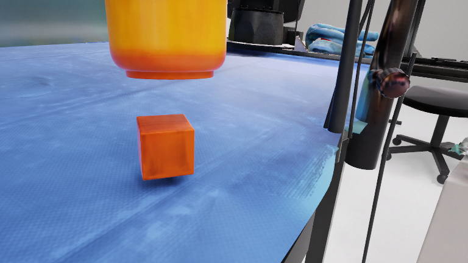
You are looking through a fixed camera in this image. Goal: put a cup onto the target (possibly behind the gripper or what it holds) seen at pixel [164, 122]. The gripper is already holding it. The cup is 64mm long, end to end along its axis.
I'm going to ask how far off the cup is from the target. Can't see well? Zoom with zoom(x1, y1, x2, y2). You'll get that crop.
zoom(60, 0, 250, 190)
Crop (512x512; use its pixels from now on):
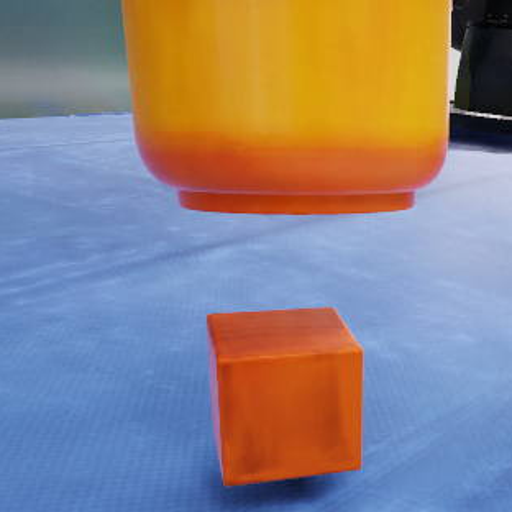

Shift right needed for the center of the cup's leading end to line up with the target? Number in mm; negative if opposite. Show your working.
Bottom at (299, 206), target at (281, 329)
Gap along the axis ≈ 24.8 mm
Pushed straight on, it lands at (302, 344)
Its miss has a component of 20.4 px right
Scale that way ≈ 5.62 px/mm
Offset = 20.4 / 5.62 = 3.6 mm
Answer: -3.6

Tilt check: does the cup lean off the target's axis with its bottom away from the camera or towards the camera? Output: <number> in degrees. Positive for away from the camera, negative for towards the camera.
-8

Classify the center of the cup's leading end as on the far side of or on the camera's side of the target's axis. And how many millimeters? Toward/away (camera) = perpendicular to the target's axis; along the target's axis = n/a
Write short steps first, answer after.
Bottom at (299, 206), target at (281, 329)
Gap along the axis ≈ 24.8 mm
Pushed straight on, it lands at (302, 344)
Its miss has a component of 15.6 px towards the camera
Scale that way ≈ 1.92 px/mm
Offset = 15.6 / 1.92 = 8.1 mm
Answer: Camera's side, 8.1 mm

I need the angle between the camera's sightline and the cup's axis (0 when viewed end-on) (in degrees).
86°

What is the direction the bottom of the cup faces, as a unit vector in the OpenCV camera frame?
[-0.02, 0.97, 0.24]

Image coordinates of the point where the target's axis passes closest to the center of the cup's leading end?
(277, 196)
